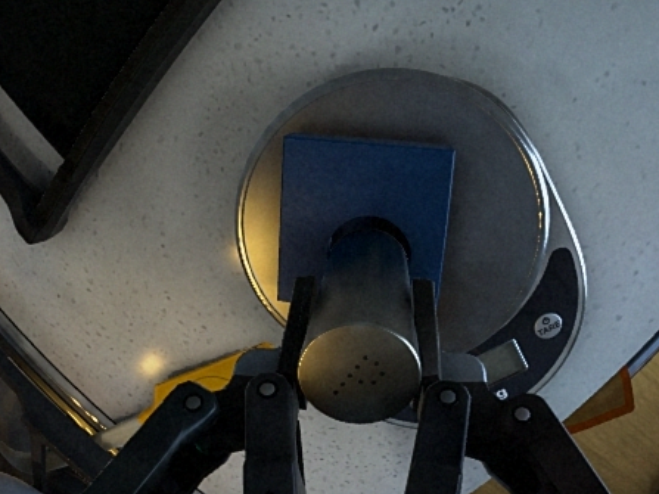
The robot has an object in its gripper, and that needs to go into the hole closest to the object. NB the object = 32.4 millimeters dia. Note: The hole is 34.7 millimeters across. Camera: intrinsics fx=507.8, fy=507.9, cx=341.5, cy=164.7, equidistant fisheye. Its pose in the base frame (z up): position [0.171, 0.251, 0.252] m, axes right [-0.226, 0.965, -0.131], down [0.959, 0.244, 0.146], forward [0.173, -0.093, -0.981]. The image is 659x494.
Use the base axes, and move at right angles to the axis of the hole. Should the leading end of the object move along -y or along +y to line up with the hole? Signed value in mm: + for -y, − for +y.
0.6
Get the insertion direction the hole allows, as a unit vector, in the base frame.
[0.00, 0.00, -1.00]
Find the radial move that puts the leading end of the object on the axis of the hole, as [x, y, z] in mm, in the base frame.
[-2.5, -0.6, 0.0]
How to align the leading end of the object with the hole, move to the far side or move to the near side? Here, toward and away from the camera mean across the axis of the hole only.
near side
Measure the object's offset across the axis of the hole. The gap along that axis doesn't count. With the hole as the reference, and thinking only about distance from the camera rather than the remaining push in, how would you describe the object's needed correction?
Closer to the camera
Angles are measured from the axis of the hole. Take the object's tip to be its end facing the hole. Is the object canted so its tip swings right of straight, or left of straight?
Left
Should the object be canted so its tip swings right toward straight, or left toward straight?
Right
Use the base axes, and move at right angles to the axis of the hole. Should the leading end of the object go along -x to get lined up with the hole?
yes
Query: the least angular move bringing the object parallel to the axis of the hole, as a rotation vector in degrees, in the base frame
[3, 0, 0]
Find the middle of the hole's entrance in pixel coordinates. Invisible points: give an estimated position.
[368, 256]
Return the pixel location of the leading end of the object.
[367, 266]
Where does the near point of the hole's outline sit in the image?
[378, 217]
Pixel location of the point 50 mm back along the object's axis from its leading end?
[363, 322]
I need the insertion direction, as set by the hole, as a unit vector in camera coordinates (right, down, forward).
[0.13, -0.15, 0.98]
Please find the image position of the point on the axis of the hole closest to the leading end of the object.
[367, 260]
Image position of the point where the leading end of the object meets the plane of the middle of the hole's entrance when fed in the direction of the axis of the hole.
[368, 262]
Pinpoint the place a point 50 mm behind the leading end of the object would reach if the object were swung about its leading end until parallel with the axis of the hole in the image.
[353, 320]
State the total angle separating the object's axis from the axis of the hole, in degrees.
3 deg
